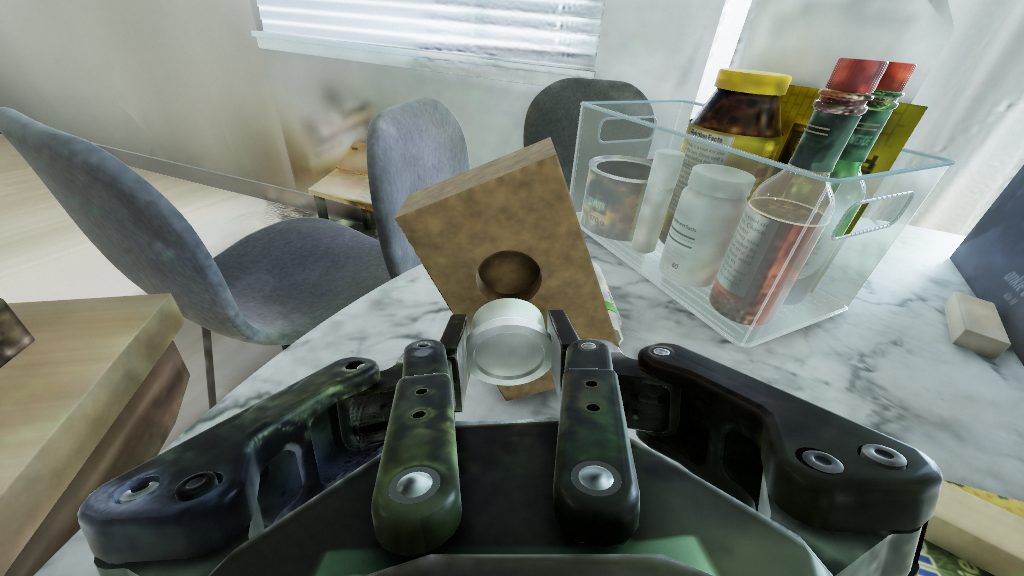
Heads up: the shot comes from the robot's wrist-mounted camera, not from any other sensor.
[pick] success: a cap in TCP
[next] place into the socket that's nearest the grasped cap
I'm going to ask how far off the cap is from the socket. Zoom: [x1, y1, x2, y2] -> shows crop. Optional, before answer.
[400, 170, 600, 370]
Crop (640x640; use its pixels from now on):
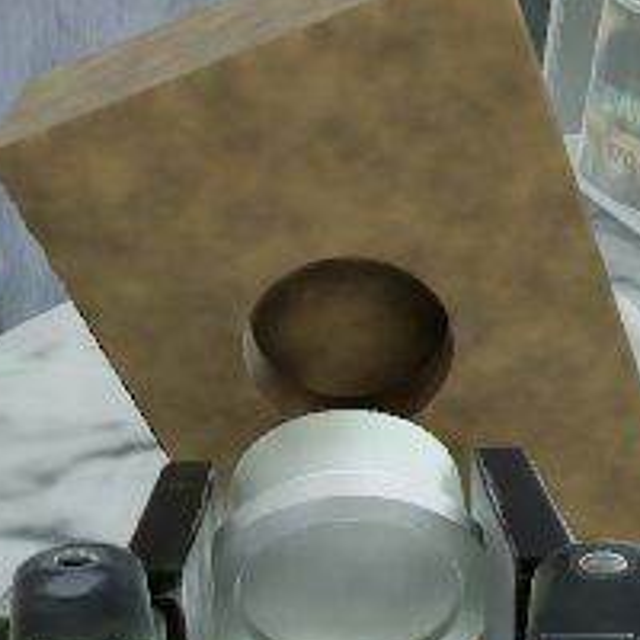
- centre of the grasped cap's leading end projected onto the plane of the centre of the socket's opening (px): [345, 350]
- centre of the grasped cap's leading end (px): [345, 495]
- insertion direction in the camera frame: [-0.01, -0.56, 0.83]
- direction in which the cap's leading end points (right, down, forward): [-0.04, -0.64, 0.77]
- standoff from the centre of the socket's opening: 33 mm
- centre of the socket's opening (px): [348, 349]
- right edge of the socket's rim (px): [454, 349]
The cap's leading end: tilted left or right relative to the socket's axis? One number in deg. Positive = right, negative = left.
-2
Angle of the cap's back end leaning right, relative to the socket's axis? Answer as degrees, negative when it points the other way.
2
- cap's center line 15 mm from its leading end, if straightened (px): [345, 578]
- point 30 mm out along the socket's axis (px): [349, 478]
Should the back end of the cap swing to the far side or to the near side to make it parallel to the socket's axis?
near side
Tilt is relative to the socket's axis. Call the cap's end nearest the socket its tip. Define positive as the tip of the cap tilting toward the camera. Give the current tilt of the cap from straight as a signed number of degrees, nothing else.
6
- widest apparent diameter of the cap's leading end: 231 px
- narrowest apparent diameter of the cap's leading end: 163 px
